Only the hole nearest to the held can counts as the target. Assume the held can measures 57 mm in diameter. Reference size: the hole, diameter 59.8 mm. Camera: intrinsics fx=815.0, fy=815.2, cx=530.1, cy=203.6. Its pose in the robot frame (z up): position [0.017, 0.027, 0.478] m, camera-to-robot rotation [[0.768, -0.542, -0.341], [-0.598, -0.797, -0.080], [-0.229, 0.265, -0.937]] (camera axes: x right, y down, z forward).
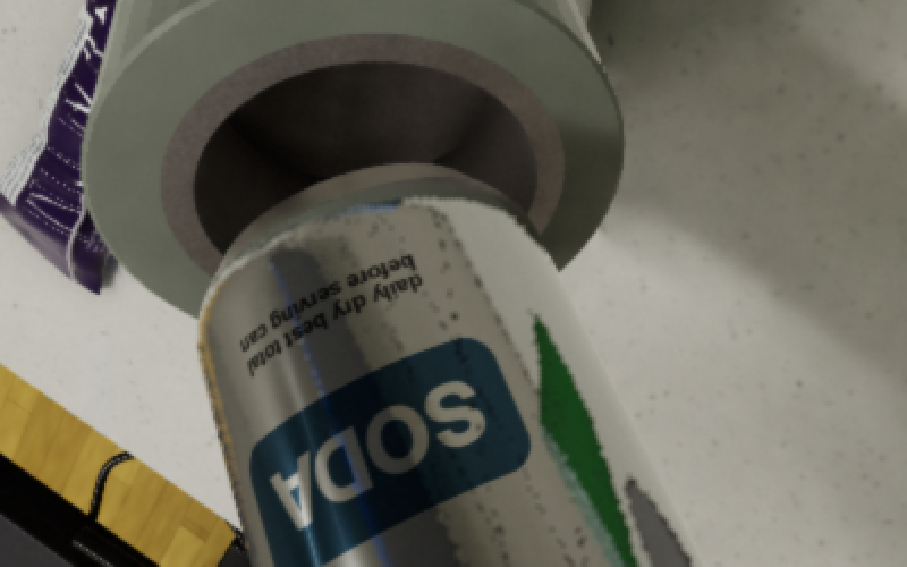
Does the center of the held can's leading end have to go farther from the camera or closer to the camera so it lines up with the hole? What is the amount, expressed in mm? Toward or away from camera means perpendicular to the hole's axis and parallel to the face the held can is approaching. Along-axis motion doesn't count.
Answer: closer, 0.7 mm
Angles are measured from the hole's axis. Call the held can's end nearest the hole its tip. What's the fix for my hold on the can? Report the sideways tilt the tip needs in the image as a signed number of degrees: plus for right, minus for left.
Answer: 14°
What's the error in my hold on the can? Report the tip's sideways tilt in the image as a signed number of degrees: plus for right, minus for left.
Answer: -14°
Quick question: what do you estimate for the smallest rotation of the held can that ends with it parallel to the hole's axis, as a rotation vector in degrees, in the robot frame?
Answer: [-18, -1, -1]
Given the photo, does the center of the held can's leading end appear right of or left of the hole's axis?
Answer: left
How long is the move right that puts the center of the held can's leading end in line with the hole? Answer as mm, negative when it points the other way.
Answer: 3.6
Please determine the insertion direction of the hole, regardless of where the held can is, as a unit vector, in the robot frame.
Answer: [0.00, 0.64, -0.77]
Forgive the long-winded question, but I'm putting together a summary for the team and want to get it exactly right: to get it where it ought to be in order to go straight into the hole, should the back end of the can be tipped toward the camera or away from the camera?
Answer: Toward
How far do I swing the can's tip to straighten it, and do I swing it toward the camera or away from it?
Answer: 12°, away from the camera
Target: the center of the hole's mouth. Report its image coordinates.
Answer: (374, 199)
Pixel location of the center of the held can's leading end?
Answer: (357, 245)
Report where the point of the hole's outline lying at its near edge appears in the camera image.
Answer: (362, 61)
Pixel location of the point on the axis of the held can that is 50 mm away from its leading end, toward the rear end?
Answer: (466, 531)
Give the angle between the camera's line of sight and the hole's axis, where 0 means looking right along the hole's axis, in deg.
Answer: 45°
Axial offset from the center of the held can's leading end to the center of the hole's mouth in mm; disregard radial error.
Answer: 10.0 mm
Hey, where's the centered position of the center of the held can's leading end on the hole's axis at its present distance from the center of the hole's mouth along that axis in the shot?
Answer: (378, 240)
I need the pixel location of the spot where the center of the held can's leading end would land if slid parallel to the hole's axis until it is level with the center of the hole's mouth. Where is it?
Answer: (353, 203)
